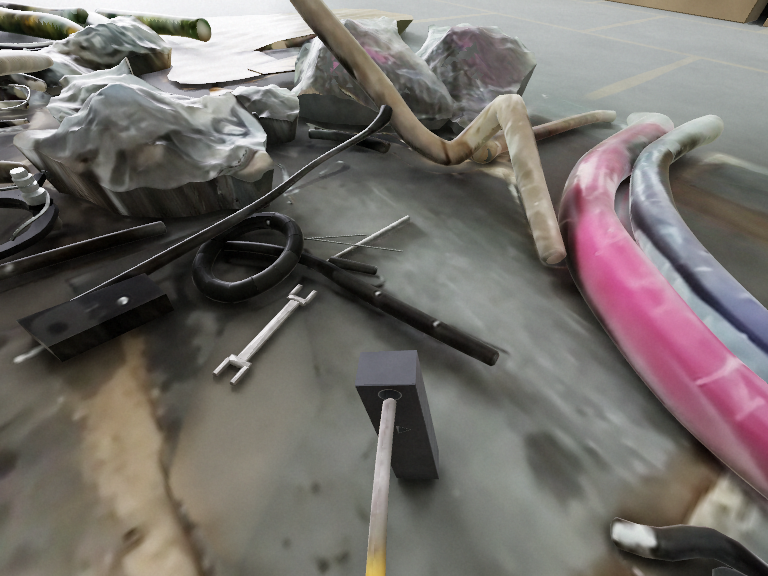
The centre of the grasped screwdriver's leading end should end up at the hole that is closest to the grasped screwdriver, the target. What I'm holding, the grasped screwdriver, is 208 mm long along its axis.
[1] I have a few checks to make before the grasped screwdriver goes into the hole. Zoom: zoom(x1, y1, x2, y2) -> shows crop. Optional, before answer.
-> zoom(320, 340, 470, 490)
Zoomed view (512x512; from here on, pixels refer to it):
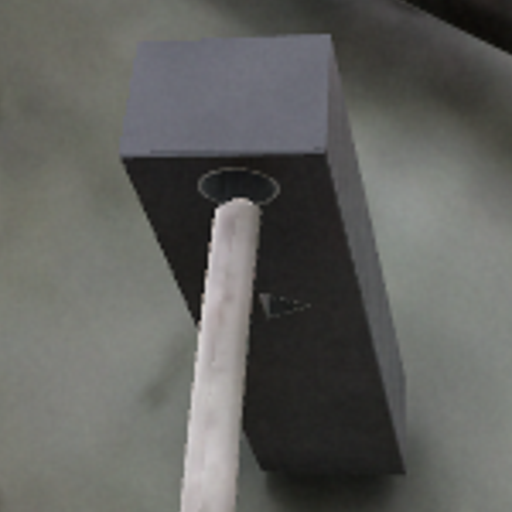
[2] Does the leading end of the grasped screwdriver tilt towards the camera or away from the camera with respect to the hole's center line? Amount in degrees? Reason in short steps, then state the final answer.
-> Leading end at x=238, y=204
20 mm back along its center line: x=221, y=393
If it were straight, that would be at x=221, y=389
The difference has a component of 3.8 px away from the camera
At about 4.1 px/mm, that's 3.8 / 4.1 = 0.9 mm
Its tail end leans asin(0.9 / 20) = 3° that way, so its leading end points towards the camera
Answer: Towards, 3 deg
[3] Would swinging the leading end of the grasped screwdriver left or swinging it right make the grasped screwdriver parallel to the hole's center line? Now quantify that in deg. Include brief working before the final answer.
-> Leading end at x=238, y=204
20 mm back along its center line: x=221, y=393
If it were straight, that would be at x=221, y=389
The difference has a component of 0.5 px left
At about 10.19 px/mm, that's 0.5 / 10.19 = 0.0 mm
Its tail end leans asin(0.0 / 20) = 0° that way
Answer: 0 deg
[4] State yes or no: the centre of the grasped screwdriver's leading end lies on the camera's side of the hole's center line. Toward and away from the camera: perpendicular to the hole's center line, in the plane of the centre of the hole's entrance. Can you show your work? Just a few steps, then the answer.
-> Leading end at x=238, y=204, hole at x=238, y=187
Gap along the axis ≈ 7.5 mm
Pushed straight in, it lands at x=244, y=144
Its miss has a component of 43.7 px towards the camera
Scale that way ≈ 4.54 px/mm
Offset = 43.7 / 4.54 = 9.6 mm
Answer: Yes
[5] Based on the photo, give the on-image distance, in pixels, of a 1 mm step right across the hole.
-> 8.4
